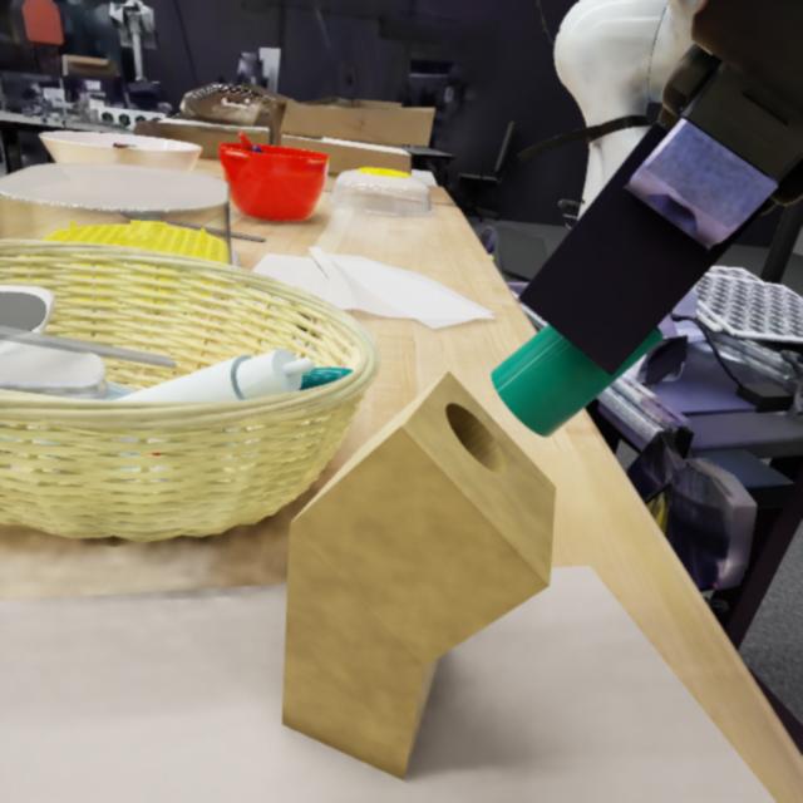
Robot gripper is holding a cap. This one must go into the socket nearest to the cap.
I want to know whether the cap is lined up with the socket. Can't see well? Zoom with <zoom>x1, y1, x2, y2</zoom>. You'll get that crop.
<zoom>390, 310, 620, 540</zoom>
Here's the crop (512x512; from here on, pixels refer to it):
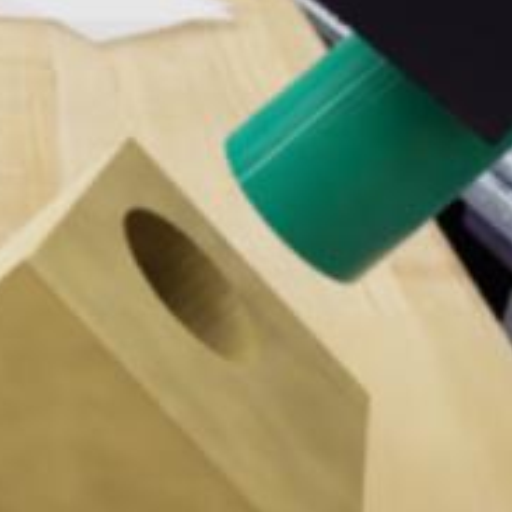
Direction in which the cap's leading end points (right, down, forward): [-0.65, 0.62, 0.44]
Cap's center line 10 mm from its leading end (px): (371, 141)
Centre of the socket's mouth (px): (192, 284)
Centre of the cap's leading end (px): (293, 207)
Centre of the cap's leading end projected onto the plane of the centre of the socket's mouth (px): (194, 287)
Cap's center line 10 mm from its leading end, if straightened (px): (374, 141)
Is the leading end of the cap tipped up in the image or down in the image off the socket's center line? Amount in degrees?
1° down
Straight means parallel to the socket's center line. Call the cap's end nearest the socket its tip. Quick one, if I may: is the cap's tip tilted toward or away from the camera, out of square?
Away
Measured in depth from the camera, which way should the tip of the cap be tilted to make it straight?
Toward the camera
